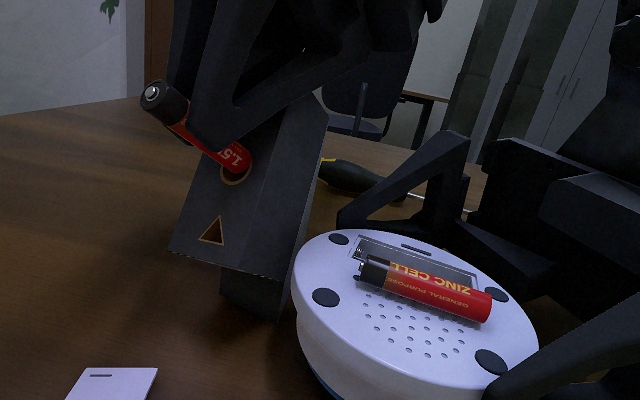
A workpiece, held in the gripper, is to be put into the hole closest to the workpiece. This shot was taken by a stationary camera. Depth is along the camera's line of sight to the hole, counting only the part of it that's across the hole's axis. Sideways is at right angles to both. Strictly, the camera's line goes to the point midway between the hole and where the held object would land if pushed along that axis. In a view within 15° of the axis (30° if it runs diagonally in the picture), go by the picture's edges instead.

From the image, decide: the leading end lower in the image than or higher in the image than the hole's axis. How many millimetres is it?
Higher, 2.7 mm
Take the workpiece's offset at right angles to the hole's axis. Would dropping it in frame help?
Yes
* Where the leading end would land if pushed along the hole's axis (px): (241, 162)
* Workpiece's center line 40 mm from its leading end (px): (161, 100)
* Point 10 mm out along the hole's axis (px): (219, 155)
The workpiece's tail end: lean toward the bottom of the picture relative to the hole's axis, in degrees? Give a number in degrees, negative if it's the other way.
-1
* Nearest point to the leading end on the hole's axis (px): (235, 166)
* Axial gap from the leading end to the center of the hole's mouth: 0.4 mm
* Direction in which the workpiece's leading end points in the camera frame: [0.37, 0.34, 0.86]
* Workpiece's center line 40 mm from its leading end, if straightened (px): (160, 101)
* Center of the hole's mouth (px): (235, 167)
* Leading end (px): (240, 161)
